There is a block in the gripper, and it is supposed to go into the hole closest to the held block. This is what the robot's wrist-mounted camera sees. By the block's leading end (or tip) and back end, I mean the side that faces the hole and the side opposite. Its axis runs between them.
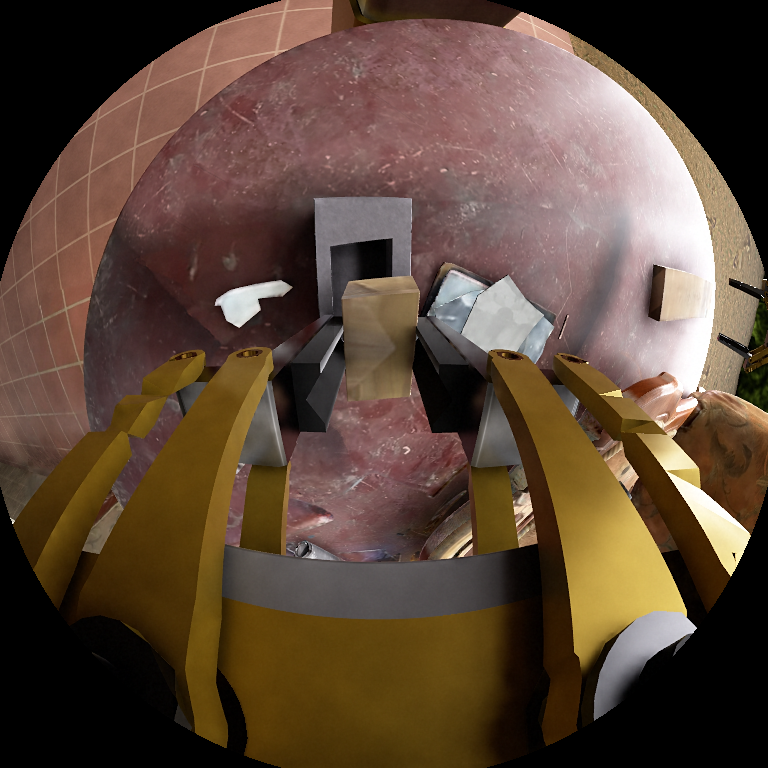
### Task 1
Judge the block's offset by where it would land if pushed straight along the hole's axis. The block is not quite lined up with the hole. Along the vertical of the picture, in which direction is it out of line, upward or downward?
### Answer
Downward

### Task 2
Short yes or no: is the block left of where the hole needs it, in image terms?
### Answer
No

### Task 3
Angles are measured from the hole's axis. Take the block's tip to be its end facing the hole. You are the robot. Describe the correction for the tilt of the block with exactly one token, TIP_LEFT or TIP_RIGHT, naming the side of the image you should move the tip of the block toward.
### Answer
TIP_LEFT

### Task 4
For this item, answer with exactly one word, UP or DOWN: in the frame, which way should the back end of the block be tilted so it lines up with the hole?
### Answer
UP
